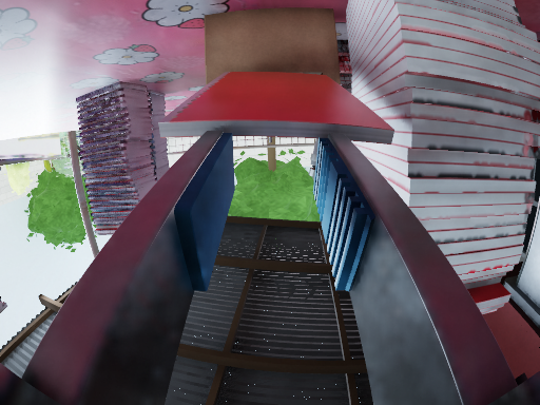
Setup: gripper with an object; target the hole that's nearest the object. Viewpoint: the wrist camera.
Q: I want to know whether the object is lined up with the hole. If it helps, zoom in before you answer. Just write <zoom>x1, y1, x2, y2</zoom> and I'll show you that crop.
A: <zoom>190, 0, 370, 180</zoom>
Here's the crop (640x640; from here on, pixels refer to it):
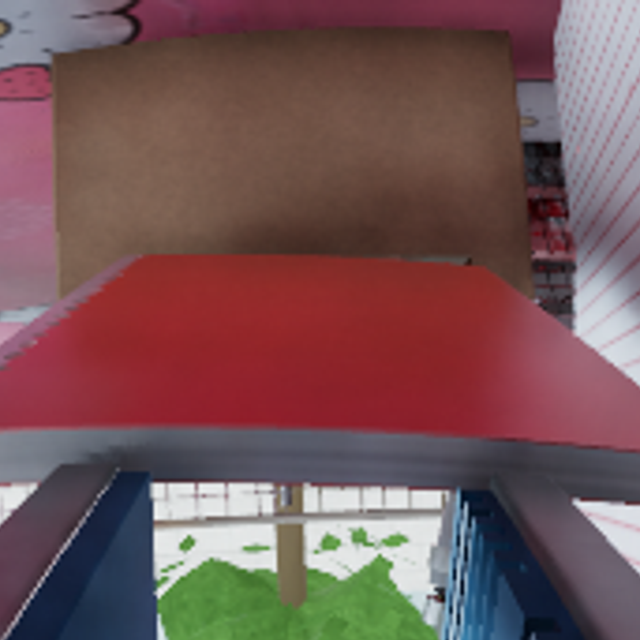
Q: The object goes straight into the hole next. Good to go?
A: No. Swing the object's back end 20° up in the image, pivoting on its leading end. Roll it 5° counterclockwise, as seen from its back end. Move the object 1.6 mm left. Then push it straight in.
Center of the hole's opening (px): (296, 278)
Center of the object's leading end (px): (304, 267)
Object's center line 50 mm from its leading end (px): (305, 305)
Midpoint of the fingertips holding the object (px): (302, 578)
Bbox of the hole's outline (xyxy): [120, 256, 472, 310]
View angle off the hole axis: 12°
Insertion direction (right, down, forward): [0.01, -0.28, 0.96]
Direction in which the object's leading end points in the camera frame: [0.01, -0.59, 0.81]
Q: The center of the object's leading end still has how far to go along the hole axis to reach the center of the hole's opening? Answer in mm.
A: Hard to tell when looking along the axis: probably 12 to 35 mm. A side view would help.
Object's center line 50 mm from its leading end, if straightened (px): (306, 207)
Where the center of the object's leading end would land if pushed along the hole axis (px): (303, 280)
